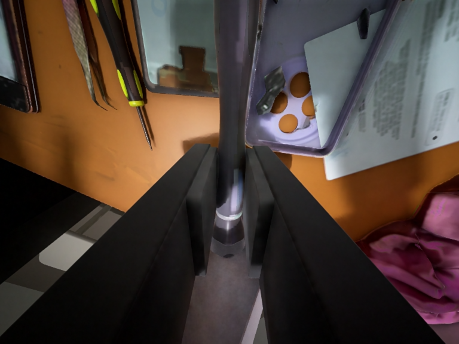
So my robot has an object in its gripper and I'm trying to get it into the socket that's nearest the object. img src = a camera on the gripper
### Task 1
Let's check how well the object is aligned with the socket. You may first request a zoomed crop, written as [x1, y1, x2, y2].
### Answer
[120, 90, 310, 280]
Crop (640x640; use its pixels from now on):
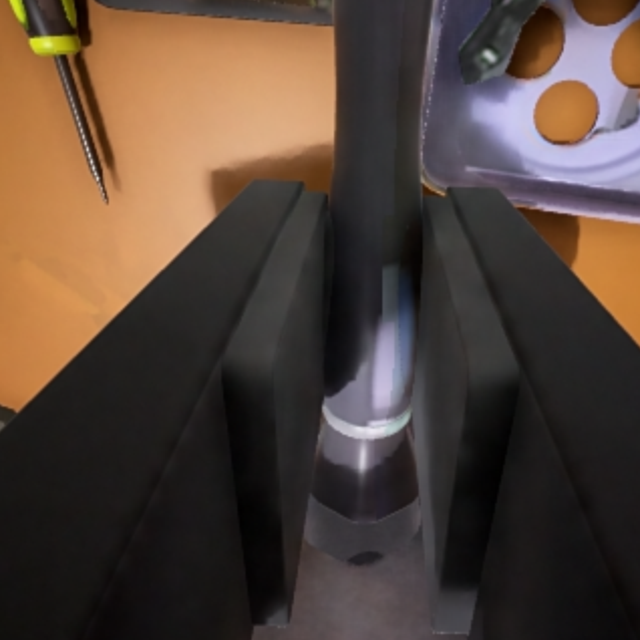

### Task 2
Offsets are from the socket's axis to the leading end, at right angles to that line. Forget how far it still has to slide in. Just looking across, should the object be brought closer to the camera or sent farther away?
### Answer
closer

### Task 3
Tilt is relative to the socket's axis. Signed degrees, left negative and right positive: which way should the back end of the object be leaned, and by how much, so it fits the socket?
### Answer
-5°

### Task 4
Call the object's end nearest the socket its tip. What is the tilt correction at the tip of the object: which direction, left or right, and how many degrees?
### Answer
Right, 5°
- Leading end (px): x=364, y=479
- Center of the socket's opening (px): x=360, y=505
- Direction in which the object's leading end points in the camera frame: [-0.03, 0.90, 0.44]
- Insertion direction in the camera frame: [0.05, 0.89, 0.44]
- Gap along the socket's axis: 3.1 mm
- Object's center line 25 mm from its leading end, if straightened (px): x=354, y=349
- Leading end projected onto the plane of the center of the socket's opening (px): x=365, y=493
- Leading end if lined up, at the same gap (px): x=359, y=491
